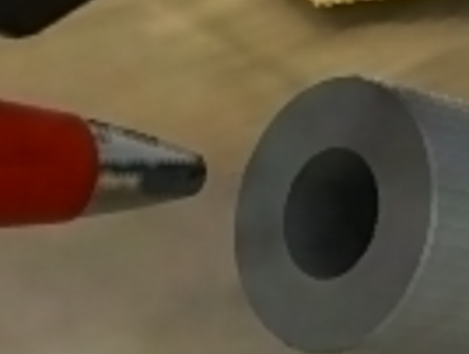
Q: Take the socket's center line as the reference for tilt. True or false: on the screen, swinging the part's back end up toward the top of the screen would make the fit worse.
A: False

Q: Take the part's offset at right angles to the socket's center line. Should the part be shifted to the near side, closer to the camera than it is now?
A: Yes

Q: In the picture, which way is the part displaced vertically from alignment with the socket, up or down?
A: Up

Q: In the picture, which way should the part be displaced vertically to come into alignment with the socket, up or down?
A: Down

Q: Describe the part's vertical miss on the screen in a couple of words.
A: Too far up
